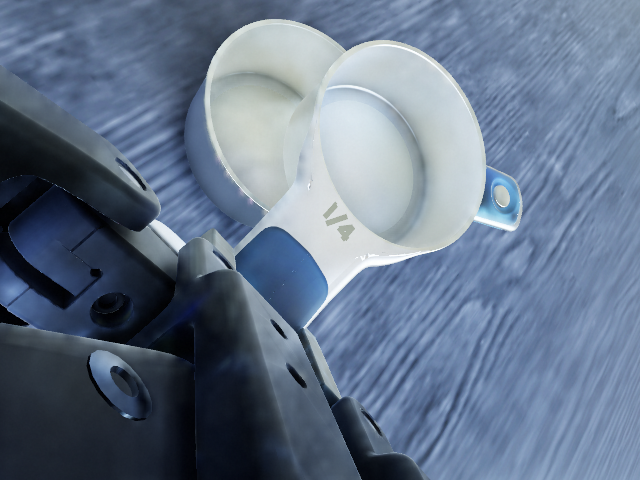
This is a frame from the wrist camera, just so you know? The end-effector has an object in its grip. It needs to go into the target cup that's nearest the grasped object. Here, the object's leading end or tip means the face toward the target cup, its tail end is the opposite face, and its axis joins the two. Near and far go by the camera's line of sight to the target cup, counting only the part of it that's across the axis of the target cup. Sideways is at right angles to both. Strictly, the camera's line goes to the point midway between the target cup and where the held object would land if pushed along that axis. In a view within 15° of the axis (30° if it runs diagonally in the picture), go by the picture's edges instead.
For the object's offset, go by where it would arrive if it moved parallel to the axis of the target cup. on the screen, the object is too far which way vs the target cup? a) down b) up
a
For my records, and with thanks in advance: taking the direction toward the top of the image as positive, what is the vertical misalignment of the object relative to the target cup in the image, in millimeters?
-20.2 mm
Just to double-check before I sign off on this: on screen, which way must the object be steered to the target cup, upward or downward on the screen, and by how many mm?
Upward, 20.2 mm
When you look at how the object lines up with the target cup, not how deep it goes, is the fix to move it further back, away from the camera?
No
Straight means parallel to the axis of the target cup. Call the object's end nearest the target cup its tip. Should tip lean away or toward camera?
toward
